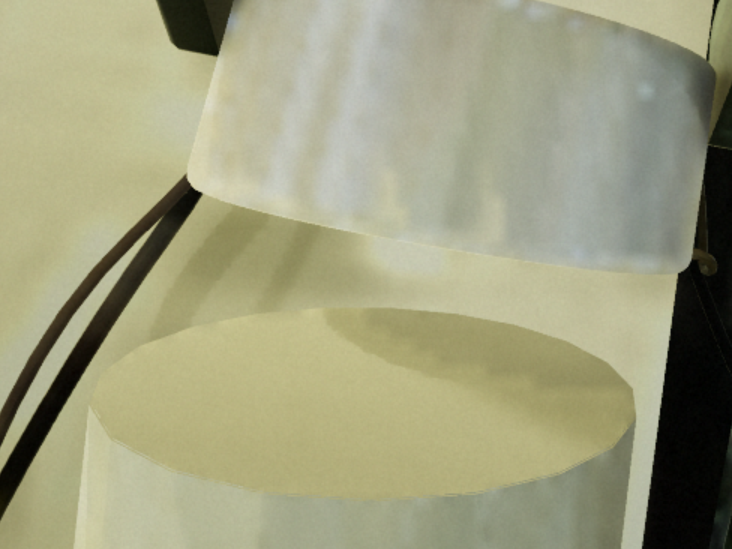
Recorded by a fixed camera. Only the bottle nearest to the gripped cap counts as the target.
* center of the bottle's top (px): (382, 380)
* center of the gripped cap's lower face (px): (447, 229)
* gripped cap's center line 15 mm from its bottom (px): (472, 112)
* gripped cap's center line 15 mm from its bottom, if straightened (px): (461, 111)
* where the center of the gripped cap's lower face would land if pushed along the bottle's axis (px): (436, 333)
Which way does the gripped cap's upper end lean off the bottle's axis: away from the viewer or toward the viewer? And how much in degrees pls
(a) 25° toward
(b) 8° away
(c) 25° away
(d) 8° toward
b
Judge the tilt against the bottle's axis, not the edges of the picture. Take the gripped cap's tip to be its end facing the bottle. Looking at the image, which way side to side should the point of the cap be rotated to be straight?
Right
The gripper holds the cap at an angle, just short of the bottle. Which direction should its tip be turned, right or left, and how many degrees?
Right, 6 degrees
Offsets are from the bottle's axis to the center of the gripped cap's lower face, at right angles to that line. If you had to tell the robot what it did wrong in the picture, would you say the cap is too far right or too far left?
I'd say it's too far right.
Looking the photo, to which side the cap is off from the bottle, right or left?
Right
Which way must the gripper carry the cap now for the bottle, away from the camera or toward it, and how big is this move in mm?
Toward the camera, 17.3 mm.
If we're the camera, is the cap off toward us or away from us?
away from us
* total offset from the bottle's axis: 18.2 mm
